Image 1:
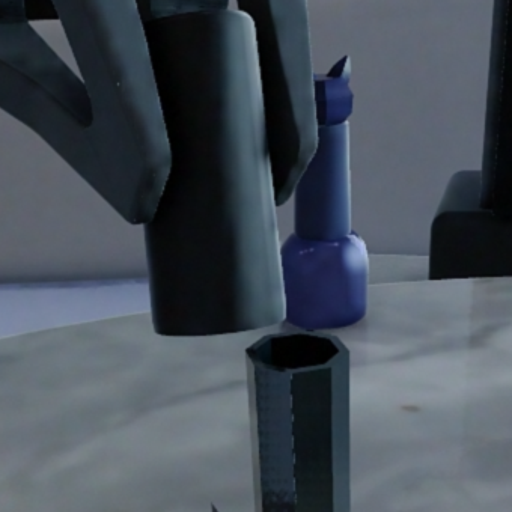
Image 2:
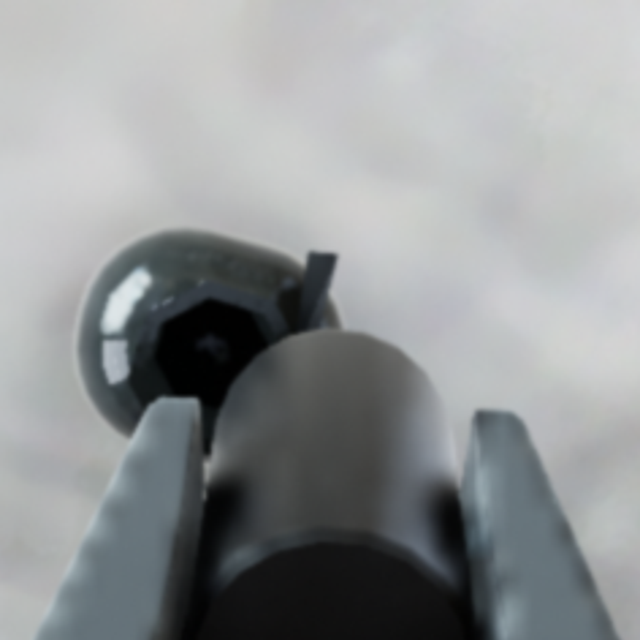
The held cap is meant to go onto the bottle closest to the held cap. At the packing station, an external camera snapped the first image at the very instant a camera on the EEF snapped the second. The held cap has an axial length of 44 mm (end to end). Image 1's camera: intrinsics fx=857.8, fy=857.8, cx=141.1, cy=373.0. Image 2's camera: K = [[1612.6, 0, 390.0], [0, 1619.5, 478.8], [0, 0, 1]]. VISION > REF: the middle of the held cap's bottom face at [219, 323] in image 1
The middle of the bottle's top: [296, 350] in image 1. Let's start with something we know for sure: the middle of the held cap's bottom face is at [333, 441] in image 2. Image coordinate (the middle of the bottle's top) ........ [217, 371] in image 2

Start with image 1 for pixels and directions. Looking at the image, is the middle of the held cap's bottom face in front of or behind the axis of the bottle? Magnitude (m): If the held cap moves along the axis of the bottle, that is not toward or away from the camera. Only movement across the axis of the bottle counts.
0.0001 m behind
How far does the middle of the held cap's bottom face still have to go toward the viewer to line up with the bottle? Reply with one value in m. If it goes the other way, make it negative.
0.0001
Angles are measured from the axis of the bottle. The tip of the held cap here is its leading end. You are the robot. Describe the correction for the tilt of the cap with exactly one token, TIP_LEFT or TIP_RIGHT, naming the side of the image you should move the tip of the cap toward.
TIP_LEFT
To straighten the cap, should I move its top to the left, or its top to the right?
Top to the right
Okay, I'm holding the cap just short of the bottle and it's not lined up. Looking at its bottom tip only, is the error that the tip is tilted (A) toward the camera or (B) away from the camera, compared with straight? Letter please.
A
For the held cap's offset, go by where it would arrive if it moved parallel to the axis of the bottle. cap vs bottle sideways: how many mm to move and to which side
11.7 mm, right
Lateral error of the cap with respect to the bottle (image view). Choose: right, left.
Left
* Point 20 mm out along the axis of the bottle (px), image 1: [293, 225]
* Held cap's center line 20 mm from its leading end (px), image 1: [205, 192]
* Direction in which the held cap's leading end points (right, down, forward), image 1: [0.12, 0.97, 0.20]
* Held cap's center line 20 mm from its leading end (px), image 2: [332, 526]
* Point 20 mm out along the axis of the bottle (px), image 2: [220, 383]
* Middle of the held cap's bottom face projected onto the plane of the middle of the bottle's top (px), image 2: [329, 436]
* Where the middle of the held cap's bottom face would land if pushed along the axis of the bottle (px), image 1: [221, 353]
